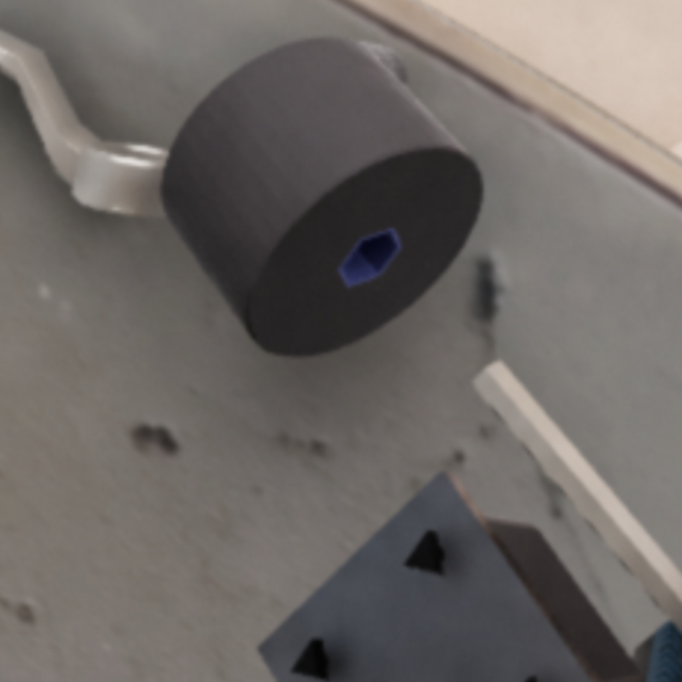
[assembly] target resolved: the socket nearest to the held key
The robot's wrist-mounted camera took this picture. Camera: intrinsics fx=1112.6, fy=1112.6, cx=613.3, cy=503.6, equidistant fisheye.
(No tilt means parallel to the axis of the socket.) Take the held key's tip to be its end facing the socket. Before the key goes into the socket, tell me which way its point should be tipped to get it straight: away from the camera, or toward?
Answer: Away
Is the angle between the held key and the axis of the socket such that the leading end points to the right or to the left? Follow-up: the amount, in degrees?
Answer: 1 degree left
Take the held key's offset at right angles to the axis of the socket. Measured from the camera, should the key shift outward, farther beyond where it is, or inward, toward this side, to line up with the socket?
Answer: Inward
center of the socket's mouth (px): (370, 257)
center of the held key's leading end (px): (486, 373)
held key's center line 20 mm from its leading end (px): (560, 459)
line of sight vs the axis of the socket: 60 degrees
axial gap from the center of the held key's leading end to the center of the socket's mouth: 26.5 mm
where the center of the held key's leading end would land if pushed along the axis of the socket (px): (400, 270)
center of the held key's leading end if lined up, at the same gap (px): (458, 364)
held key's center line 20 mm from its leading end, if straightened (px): (556, 457)
